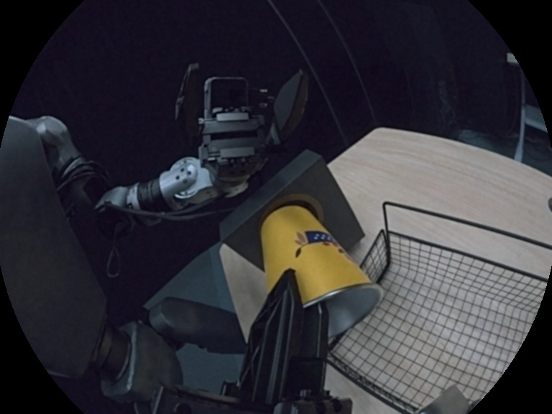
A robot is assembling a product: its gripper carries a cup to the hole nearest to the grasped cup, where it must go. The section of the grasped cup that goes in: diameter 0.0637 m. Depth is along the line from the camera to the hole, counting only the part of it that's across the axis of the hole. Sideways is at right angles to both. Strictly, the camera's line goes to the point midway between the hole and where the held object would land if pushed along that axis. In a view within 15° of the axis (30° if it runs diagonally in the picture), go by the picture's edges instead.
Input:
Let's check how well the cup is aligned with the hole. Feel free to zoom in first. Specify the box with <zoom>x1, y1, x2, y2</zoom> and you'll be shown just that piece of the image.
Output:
<zoom>160, 180, 340, 360</zoom>
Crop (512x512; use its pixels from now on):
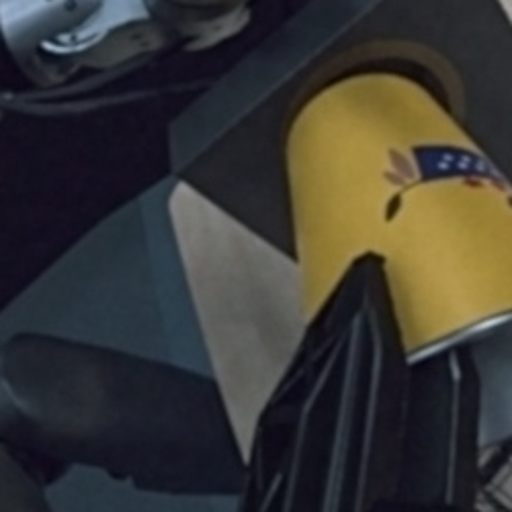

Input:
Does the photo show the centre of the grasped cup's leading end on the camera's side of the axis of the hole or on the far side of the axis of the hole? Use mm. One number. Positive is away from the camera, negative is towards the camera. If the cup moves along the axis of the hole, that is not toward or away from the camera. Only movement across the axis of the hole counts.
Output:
-6.5

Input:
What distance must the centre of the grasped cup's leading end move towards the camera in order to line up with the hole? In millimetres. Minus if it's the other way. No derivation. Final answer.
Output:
-6.5

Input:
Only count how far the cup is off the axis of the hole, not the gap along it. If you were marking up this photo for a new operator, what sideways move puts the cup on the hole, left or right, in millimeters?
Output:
Right, 6.2 mm

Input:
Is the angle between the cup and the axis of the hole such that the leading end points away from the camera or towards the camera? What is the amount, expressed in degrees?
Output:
towards, 2 degrees

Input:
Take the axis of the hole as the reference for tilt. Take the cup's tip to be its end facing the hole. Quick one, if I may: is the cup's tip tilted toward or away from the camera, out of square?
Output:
Toward

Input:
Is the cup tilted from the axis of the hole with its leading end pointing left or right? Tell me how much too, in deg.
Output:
right, 5 degrees
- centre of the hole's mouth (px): (377, 131)
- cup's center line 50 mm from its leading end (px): (406, 233)
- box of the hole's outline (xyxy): [298, 57, 450, 195]
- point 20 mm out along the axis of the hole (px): (396, 159)
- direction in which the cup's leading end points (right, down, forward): [-0.22, -0.51, 0.83]
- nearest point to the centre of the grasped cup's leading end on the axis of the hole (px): (384, 141)
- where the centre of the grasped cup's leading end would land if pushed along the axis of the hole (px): (357, 128)
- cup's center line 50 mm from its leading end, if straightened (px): (416, 223)
